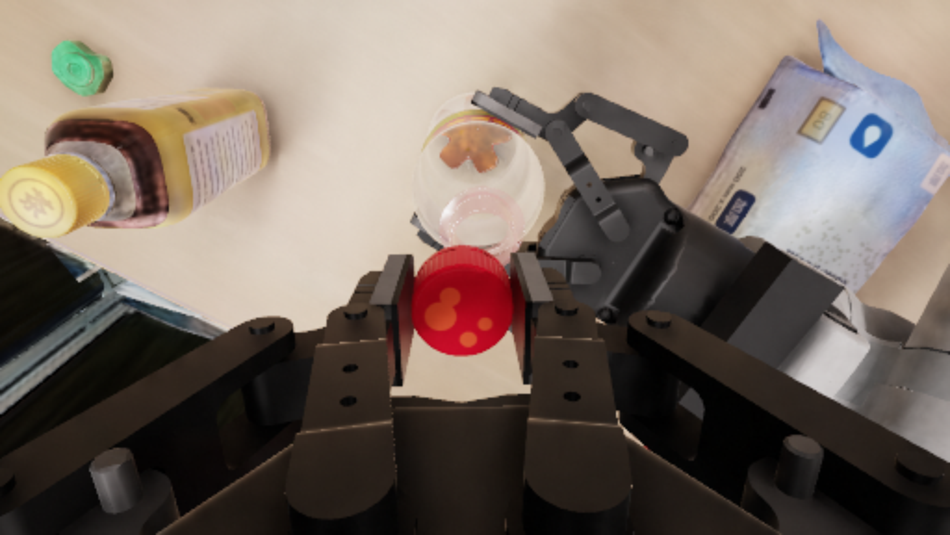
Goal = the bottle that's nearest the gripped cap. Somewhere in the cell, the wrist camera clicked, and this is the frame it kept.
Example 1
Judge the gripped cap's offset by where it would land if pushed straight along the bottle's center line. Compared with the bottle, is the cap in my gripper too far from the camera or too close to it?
It's too far from the camera.
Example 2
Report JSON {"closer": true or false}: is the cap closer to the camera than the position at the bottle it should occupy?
{"closer": false}
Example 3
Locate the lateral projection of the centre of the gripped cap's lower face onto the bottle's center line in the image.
[489, 279]
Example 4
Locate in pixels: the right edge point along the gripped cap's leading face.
[510, 285]
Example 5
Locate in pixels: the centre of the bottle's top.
[483, 242]
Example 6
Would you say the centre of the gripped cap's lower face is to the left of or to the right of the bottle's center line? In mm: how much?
8 mm left
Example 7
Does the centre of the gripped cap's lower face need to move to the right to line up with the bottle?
Yes
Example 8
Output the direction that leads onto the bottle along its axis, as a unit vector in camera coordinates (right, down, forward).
[-0.04, -0.38, 0.92]
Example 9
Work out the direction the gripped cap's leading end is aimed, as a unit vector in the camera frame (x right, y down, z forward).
[-0.04, -0.37, 0.93]
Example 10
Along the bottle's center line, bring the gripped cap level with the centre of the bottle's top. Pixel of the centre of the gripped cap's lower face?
[460, 251]
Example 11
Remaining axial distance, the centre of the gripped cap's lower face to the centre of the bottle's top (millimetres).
33 mm
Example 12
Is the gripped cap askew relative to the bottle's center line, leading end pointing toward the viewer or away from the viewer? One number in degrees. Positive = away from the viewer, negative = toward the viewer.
1
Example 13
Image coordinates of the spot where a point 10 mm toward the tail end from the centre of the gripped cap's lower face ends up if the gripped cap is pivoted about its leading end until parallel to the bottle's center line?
[462, 305]
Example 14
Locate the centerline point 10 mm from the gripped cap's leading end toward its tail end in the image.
[462, 304]
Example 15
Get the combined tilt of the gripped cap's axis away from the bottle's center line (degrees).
1
